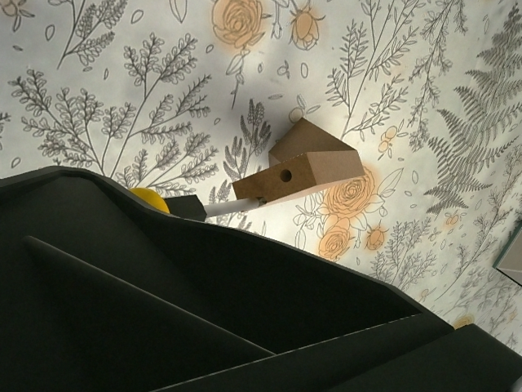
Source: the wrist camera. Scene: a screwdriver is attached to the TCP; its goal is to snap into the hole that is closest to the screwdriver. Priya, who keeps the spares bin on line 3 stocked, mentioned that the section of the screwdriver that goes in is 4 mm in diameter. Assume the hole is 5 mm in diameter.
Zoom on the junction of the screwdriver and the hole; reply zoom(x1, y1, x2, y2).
zoom(210, 140, 310, 240)
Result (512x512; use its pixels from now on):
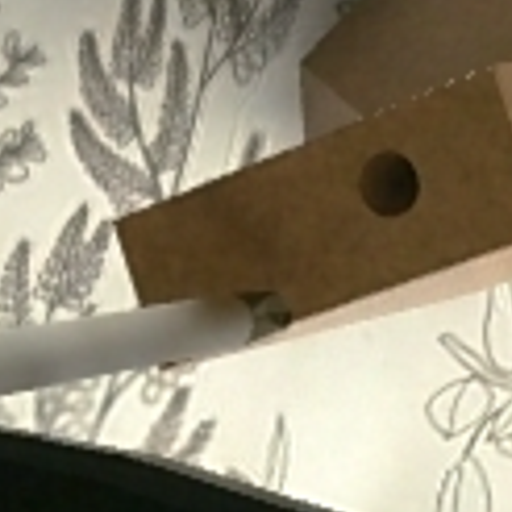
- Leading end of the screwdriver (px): (287, 311)
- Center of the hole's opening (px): (388, 184)
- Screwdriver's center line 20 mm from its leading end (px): (143, 337)
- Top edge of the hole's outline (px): (382, 151)
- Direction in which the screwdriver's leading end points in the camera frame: [0.49, -0.08, 0.87]
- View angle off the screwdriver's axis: 29 deg
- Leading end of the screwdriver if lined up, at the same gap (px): (368, 187)
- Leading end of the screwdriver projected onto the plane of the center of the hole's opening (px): (308, 306)
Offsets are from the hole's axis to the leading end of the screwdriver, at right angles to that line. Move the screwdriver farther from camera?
No
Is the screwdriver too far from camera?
Yes
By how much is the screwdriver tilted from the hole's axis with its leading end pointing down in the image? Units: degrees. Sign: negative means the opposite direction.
1
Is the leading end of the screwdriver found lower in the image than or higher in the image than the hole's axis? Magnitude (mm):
7.9 mm lower
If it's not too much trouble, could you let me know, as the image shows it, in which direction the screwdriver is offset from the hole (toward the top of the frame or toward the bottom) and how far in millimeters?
Toward the bottom of the frame, 7.9 mm
